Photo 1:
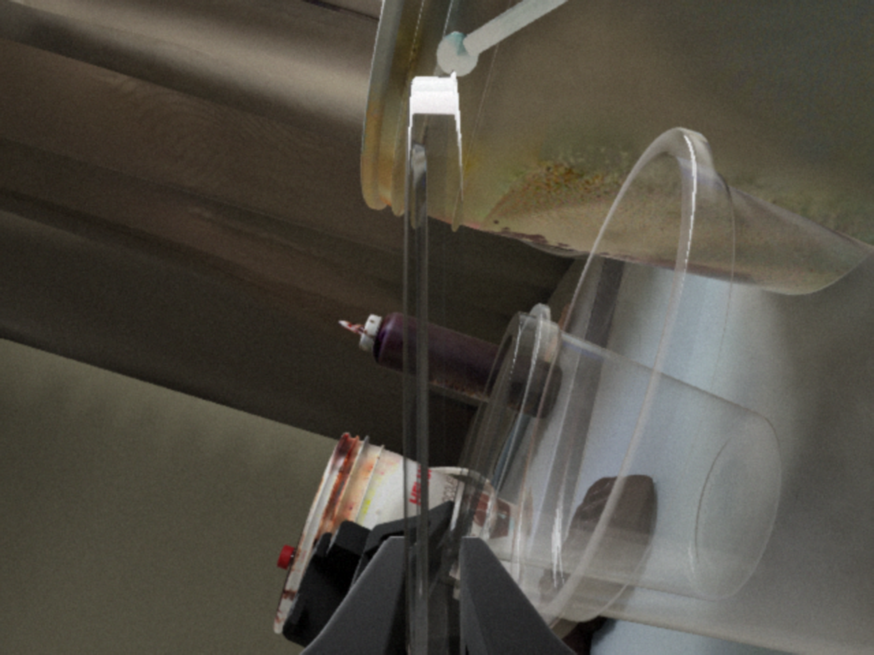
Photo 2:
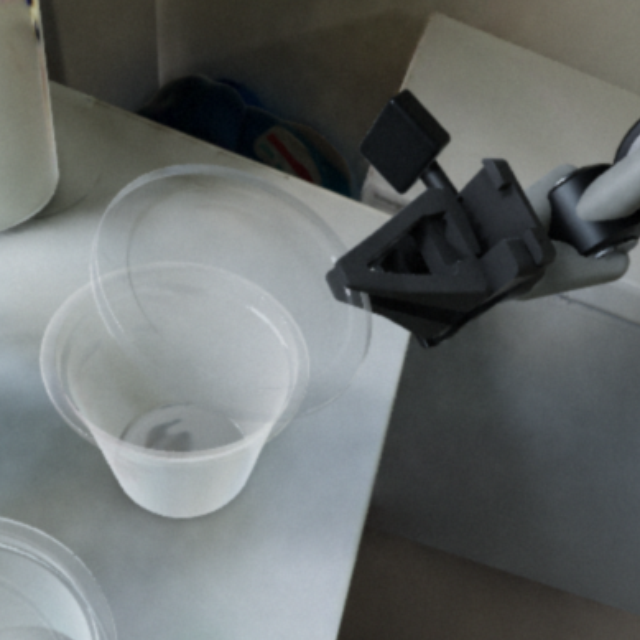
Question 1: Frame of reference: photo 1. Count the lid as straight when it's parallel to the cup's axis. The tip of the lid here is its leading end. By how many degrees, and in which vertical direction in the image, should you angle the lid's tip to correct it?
17.0° down
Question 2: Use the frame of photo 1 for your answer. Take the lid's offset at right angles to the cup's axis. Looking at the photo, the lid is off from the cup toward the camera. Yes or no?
Yes
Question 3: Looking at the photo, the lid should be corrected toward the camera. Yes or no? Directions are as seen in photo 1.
No
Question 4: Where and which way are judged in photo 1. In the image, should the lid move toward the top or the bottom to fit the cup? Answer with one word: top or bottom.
top
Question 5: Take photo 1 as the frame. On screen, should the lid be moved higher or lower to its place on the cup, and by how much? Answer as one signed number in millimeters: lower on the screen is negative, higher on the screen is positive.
+12.9 mm
